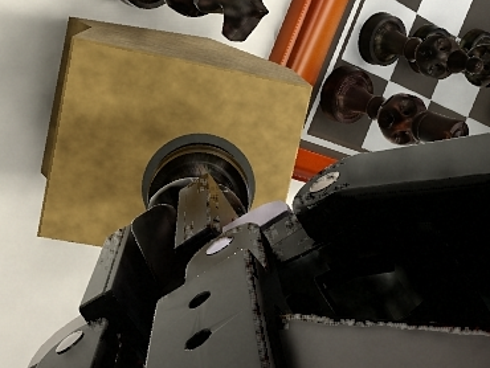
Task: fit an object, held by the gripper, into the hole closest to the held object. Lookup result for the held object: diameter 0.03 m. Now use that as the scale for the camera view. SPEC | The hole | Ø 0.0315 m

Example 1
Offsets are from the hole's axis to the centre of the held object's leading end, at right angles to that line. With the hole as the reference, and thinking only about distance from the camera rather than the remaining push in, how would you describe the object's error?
Closer to the camera than the target

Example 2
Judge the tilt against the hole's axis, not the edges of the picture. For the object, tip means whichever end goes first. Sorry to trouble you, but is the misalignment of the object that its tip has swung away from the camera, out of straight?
Yes

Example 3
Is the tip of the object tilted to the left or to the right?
The tip is tilted to the right.

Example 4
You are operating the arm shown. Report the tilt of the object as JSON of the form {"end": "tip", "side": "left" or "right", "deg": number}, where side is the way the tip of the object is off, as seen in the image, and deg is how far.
{"end": "tip", "side": "right", "deg": 3}
